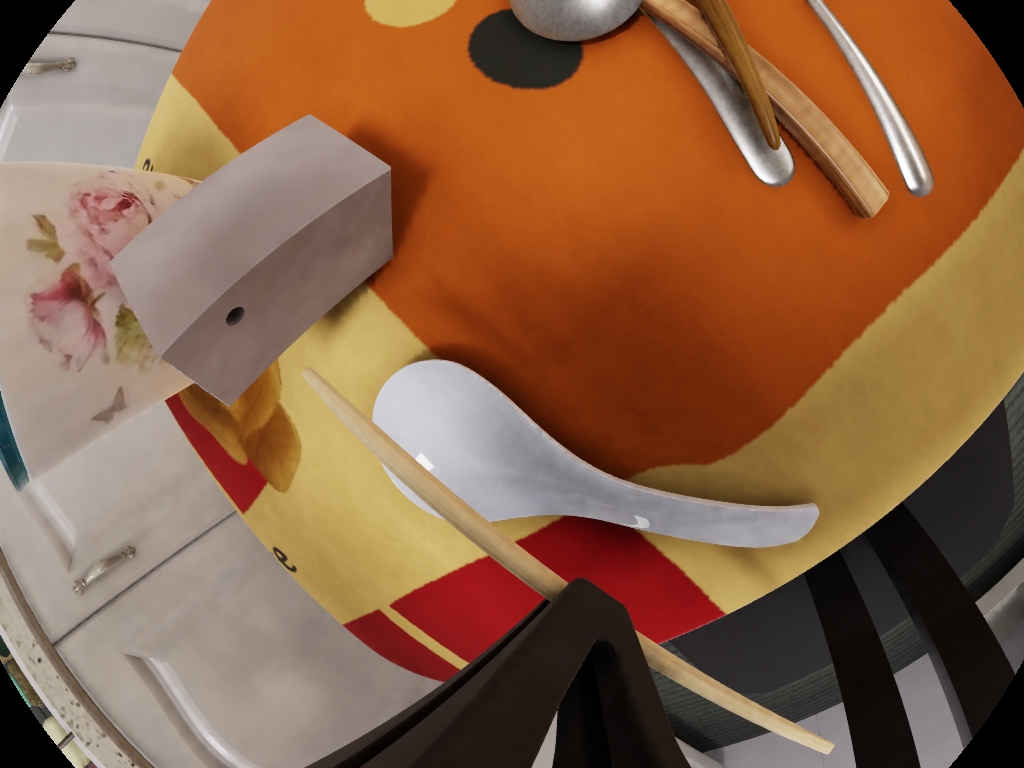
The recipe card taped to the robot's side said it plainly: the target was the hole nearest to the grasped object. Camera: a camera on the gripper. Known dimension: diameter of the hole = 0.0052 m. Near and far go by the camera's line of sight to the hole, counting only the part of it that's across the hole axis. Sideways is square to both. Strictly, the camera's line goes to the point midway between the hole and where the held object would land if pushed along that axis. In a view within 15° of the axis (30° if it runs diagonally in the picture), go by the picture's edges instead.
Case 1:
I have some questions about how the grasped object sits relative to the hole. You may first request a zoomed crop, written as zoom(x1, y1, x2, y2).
zoom(200, 240, 410, 450)
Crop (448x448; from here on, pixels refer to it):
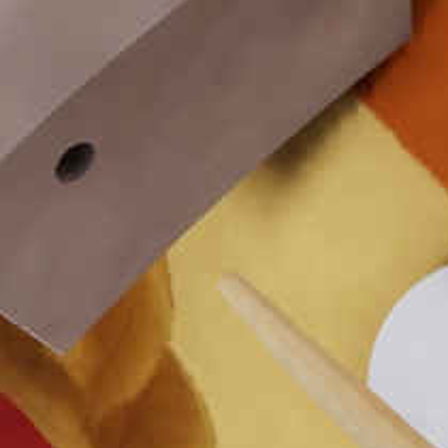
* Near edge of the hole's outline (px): (65,151)
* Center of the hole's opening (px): (75,162)
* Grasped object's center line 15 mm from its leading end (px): (326,380)

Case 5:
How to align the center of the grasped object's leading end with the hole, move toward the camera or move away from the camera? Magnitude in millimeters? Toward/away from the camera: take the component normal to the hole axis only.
Toward, 2 mm

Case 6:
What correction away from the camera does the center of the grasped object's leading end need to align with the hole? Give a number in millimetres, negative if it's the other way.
-2
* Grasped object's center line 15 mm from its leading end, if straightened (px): (325,380)
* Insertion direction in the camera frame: [-0.76, -0.65, 0.04]
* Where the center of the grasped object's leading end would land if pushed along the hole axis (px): (108,149)
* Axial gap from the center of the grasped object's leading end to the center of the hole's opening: 22 mm
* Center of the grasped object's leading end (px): (225,278)
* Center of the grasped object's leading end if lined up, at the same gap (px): (191,297)

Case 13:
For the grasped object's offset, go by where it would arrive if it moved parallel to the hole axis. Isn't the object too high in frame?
Yes

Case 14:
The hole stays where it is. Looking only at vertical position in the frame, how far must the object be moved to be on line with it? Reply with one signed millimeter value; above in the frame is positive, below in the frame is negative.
-4 mm
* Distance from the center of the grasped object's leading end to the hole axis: 4 mm
